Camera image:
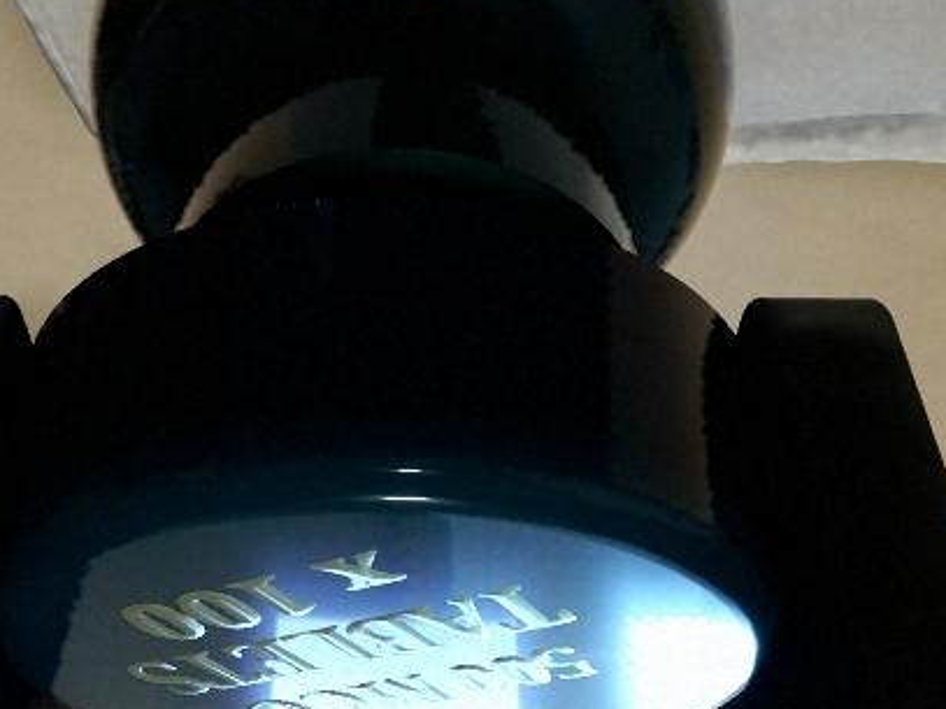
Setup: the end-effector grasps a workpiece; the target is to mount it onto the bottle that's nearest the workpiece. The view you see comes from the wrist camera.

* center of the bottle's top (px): (403, 338)
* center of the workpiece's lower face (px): (392, 415)
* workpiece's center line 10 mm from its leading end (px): (386, 587)
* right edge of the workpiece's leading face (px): (741, 426)
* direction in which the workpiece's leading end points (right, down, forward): [0.01, -0.77, 0.64]
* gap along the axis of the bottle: 0.0080 m
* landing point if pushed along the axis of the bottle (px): (397, 312)

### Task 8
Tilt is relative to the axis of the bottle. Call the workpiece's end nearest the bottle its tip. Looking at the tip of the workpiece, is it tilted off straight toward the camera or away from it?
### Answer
Toward

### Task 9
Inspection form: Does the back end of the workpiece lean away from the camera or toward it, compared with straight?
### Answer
The back end leans 10° away from the camera.

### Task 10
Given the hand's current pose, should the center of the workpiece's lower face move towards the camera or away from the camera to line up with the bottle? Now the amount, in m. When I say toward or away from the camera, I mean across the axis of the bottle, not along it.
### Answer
away, 0.0023 m

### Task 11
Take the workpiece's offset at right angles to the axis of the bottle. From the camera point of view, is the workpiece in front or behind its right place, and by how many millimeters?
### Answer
In front, 2.3 mm
